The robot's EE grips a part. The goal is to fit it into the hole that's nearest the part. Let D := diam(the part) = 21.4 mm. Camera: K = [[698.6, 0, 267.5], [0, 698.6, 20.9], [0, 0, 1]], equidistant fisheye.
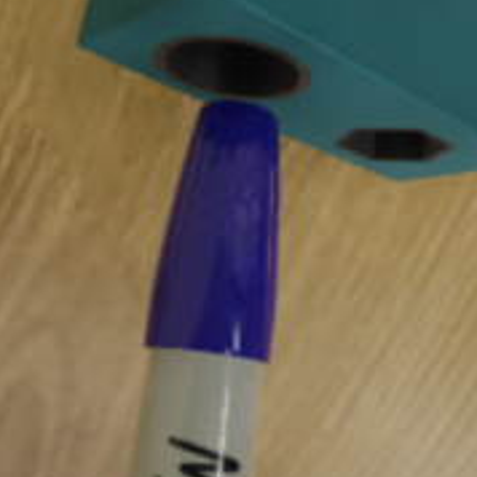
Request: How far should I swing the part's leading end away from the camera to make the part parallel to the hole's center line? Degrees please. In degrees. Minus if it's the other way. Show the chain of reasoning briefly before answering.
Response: If it were straight, the part would be seen about 72° from end-on
It's seen about 65° from end-on
Its tail end leans 72 - 65 = 7° nearer to the camera, so its leading end points further from the camera
Final answer: -7
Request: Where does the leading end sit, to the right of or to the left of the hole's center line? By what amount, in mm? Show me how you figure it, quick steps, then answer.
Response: Leading end at x=237, y=118, hole at x=231, y=70
Gap along the axis ≈ 7.0 mm
Pushed straight in, it lands at x=243, y=83
Its miss has a component of 13.2 px to the right
Scale that way ≈ 5.35 px/mm
Offset = 13.2 / 5.35 = 2.5 mm
Final answer: Right, 2.5 mm
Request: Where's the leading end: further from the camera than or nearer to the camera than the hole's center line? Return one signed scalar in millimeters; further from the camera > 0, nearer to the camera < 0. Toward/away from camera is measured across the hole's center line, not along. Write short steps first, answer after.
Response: Leading end at x=237, y=118, hole at x=231, y=70
Gap along the axis ≈ 7.0 mm
Pushed straight in, it lands at x=243, y=83
Its miss has a component of 11.2 px further from the camera
Scale that way ≈ 1.97 px/mm
Offset = 11.2 / 1.97 = 5.7 mm
Final answer: 5.7
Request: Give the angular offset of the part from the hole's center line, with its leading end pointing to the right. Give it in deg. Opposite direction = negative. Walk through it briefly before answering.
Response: Leading end at x=237, y=118
50 mm back along its center line: x=202, y=389
If it were straight, that would be at x=197, y=388
The difference has a component of 4.8 px to the right
At about 6.02 px/mm, that's 4.8 / 6.02 = 0.8 mm
Its tail end leans asin(0.8 / 50) = 1° that way, so its leading end points to the left
Final answer: -1
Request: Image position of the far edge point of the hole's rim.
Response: x=228, y=94
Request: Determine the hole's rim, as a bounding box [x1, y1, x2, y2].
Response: [164, 40, 300, 96]
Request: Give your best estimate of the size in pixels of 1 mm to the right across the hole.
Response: 5.5
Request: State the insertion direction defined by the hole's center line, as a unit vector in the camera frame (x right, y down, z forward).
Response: [0.13, -0.89, 0.45]
